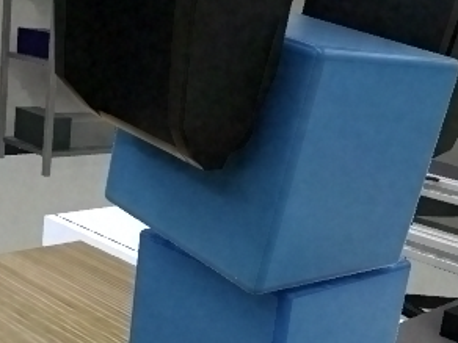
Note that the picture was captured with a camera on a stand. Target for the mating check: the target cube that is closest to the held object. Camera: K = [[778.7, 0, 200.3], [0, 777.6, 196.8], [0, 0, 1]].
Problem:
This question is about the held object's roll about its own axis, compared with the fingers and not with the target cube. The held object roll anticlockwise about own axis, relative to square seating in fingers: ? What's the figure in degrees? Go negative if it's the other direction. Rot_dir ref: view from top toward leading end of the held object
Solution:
0
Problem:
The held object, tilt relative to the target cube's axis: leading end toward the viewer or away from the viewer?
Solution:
Away
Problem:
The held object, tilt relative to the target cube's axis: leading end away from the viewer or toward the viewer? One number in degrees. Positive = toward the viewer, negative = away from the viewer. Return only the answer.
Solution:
-4
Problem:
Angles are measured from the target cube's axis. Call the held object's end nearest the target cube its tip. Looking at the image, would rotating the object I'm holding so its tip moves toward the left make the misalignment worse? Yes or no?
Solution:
Yes
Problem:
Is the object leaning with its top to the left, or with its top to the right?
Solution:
Top to the right
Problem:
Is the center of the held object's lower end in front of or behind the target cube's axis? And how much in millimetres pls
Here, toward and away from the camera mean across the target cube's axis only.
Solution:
4.6 mm in front
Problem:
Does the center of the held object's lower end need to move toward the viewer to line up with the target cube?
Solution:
No
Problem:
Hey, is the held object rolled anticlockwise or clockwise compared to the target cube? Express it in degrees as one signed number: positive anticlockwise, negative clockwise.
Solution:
-1
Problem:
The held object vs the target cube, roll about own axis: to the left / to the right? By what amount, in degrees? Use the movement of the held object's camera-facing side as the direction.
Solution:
1° left
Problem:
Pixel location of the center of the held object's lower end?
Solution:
(251, 232)
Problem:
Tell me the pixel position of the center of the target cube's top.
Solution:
(275, 244)
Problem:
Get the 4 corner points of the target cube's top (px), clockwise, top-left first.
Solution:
(135, 228), (266, 208), (416, 260), (288, 295)
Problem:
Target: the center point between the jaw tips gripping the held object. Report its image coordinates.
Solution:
(267, 154)
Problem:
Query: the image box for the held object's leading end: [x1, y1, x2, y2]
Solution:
[99, 186, 402, 299]
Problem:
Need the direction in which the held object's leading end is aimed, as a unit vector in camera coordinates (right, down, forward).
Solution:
[-0.20, 0.93, 0.32]
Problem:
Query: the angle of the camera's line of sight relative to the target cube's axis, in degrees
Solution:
73
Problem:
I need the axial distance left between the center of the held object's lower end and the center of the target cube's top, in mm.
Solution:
2.6
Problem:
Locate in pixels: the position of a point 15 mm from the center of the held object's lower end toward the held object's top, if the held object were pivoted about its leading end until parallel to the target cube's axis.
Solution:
(264, 124)
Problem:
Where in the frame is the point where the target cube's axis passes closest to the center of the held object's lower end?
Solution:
(277, 227)
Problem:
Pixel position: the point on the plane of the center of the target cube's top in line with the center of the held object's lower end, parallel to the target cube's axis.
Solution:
(248, 250)
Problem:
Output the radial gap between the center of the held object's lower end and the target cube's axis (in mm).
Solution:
5.9
